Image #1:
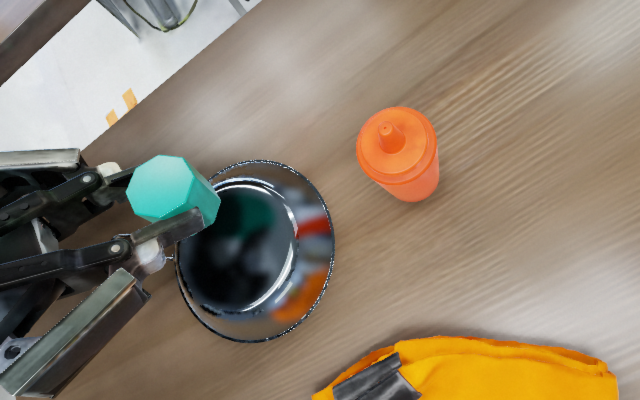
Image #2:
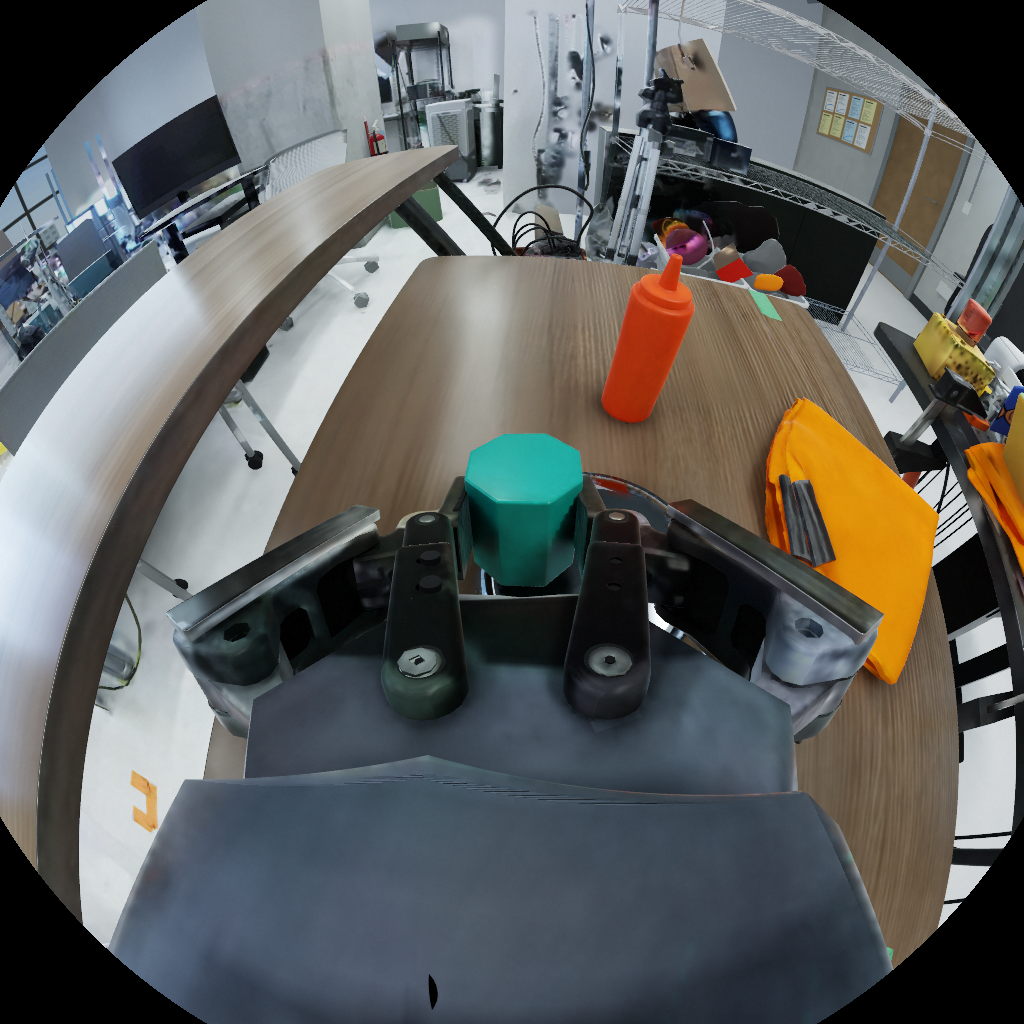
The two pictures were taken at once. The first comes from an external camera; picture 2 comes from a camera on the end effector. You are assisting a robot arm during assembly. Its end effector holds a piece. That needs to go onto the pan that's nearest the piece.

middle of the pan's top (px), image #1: (230, 246)
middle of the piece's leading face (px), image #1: (191, 207)
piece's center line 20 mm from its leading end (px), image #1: (177, 197)
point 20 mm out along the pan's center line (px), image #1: (212, 244)
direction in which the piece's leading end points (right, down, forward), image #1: [0.10, 0.34, 0.93]
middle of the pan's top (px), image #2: (597, 565)
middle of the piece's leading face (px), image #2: (524, 547)
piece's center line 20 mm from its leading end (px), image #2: (525, 509)
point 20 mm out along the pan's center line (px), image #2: (605, 544)
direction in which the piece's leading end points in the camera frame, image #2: [0.02, 0.74, 0.68]
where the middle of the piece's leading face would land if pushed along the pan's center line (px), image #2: (524, 567)
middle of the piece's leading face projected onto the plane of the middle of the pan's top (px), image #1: (209, 211)

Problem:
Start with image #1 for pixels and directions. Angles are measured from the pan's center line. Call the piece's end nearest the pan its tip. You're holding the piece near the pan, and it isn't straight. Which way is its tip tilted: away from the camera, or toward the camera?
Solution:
away

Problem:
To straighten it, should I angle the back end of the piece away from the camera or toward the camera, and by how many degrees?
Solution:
Away from the camera, 11 degrees

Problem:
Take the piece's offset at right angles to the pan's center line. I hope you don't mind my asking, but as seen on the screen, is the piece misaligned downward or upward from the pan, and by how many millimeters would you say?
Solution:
Upward, 21.4 mm

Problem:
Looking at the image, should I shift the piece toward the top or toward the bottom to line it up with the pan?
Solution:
Shift it toward the bottom of the image.

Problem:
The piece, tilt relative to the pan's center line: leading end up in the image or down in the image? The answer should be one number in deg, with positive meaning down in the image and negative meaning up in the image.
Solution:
12

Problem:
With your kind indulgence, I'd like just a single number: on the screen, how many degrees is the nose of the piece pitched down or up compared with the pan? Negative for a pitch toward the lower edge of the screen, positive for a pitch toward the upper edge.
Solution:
-12°

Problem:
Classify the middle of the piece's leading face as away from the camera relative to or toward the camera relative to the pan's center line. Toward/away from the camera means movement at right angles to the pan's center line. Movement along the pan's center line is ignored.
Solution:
away

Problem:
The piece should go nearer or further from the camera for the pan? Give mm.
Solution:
Nearer, 23.0 mm.

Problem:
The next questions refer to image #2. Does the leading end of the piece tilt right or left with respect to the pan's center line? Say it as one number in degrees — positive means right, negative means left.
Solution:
4
